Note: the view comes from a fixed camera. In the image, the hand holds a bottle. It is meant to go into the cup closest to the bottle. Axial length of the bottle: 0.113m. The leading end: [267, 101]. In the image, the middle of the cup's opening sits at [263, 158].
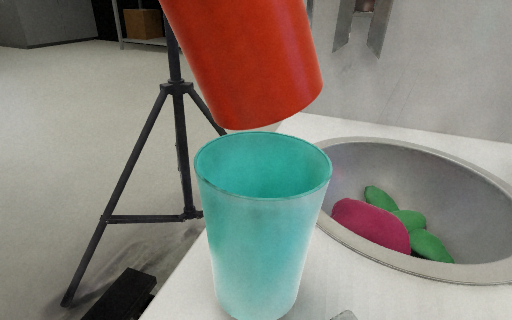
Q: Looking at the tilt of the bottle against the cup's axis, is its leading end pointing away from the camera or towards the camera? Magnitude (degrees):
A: away, 5°
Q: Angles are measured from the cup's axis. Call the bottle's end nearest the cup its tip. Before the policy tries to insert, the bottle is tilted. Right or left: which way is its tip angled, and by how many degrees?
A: Right, 21 degrees
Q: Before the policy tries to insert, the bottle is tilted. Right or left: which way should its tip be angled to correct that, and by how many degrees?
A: Left, 21 degrees
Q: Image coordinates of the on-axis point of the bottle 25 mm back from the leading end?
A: [239, 19]
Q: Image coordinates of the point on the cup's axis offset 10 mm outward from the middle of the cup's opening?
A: [264, 132]
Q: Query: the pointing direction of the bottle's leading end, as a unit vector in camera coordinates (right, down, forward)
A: [0.33, 0.79, 0.52]
